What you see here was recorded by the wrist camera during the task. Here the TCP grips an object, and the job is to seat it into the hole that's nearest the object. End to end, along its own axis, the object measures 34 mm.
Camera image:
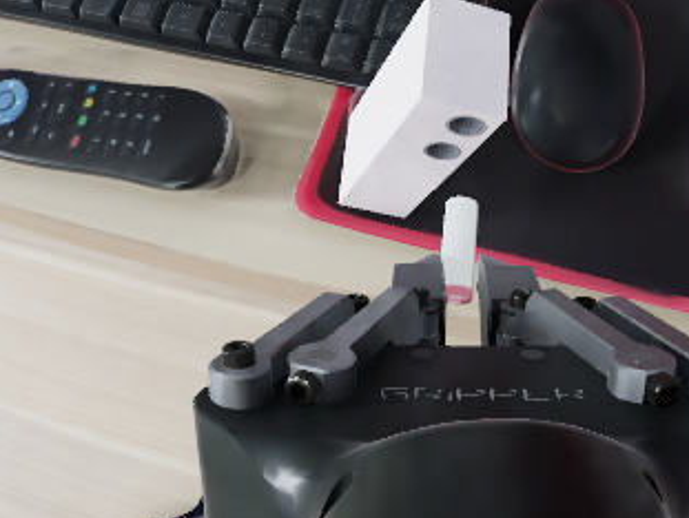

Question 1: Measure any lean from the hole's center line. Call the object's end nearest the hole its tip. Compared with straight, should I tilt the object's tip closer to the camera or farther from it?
Closer to the camera.
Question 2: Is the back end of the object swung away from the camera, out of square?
No
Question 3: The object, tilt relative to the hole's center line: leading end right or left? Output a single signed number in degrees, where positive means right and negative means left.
0.5
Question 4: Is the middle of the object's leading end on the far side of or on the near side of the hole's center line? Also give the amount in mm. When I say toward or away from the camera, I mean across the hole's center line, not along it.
0.2 mm to the far side
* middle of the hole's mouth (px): (466, 126)
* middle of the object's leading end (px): (462, 201)
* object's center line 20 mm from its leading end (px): (457, 260)
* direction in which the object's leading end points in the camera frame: [0.09, -0.83, 0.55]
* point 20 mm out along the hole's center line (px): (462, 183)
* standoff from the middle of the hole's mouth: 25.8 mm
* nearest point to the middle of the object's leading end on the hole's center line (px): (461, 200)
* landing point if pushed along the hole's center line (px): (466, 126)
